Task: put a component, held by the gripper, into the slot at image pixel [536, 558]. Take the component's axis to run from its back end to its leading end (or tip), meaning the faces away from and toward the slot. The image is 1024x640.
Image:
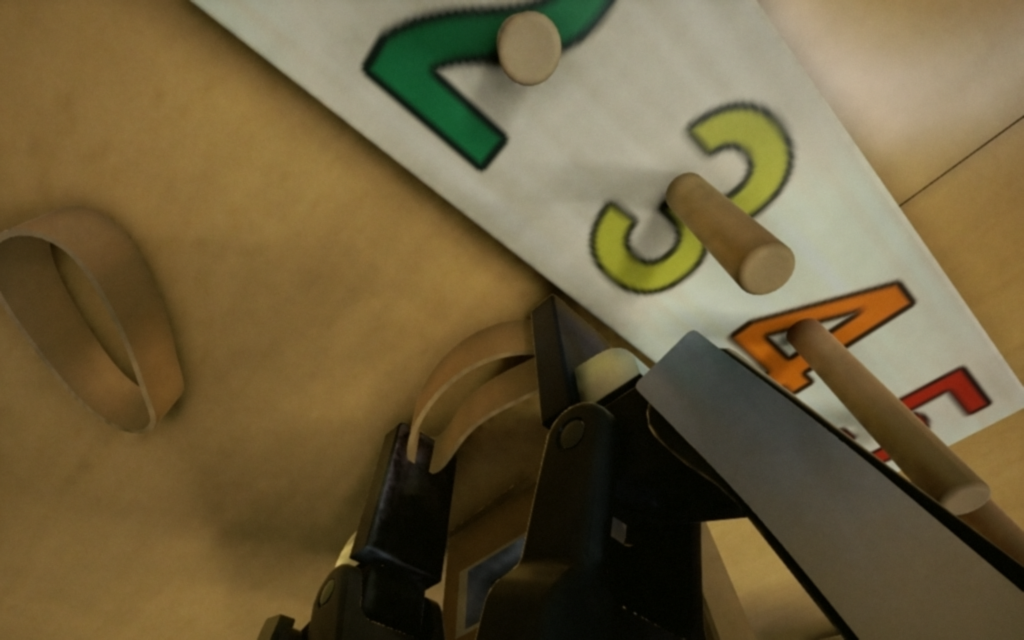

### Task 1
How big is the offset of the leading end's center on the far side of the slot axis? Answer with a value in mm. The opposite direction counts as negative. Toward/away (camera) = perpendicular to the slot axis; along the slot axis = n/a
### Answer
0
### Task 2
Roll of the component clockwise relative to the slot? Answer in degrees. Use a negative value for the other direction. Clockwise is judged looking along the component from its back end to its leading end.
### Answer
0.4
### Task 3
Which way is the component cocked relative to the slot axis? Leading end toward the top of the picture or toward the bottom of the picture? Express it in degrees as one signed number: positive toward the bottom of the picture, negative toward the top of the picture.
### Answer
-0.3
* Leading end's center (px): (498, 409)
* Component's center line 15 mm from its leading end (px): (455, 380)
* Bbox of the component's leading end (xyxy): [432, 337, 577, 476]
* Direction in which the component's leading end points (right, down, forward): [0.71, 0.57, 0.41]
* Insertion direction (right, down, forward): [0.71, 0.58, 0.40]
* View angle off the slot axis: 48.8°
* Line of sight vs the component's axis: 60.5°
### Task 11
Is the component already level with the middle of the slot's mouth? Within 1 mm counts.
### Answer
No
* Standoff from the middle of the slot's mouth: 34 mm
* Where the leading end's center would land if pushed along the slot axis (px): (582, 467)
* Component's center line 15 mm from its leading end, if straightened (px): (455, 380)
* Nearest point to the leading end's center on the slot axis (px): (440, 508)
